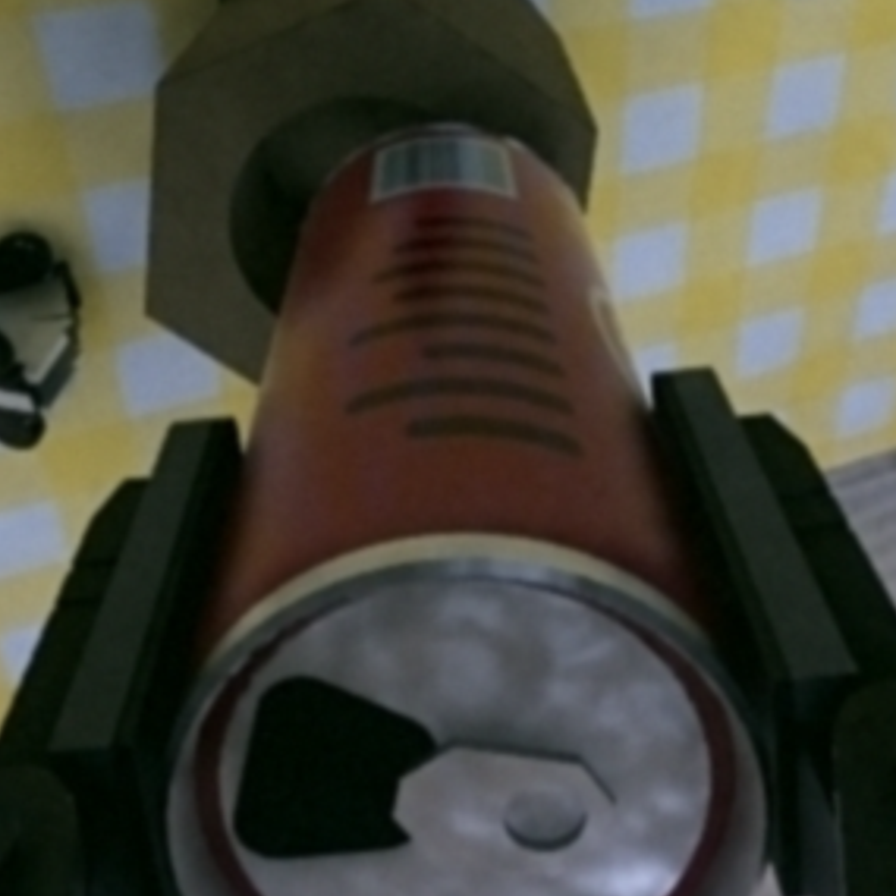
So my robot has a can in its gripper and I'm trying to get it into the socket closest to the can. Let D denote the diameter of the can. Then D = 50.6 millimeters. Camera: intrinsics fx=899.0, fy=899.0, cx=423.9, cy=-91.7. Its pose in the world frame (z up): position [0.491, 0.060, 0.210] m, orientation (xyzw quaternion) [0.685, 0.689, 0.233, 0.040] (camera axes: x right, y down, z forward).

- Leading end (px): (444,254)
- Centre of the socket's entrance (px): (365,226)
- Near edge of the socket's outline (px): (373,96)
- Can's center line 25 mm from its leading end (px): (448,347)
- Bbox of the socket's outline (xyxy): [229, 96, 503, 348]
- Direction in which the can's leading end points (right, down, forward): [0.00, -0.17, 0.99]
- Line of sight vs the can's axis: 31°
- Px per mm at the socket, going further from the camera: 4.8
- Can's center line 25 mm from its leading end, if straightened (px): (446,349)
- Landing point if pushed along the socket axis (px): (443,212)

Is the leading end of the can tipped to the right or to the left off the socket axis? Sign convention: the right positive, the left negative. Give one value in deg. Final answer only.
-1

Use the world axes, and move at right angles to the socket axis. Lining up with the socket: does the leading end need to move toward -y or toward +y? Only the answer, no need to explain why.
-y

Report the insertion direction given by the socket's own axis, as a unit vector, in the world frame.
[0.20, 0.28, -0.94]

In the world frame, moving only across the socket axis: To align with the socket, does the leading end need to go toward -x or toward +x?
+x

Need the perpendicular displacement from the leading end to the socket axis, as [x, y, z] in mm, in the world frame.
[3.7, -14.3, -3.6]

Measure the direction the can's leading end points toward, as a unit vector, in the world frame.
[0.21, 0.27, -0.94]

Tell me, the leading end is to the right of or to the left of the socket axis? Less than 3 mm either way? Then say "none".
Right

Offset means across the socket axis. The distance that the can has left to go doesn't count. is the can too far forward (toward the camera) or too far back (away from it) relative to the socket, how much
too far forward, 3.8 mm
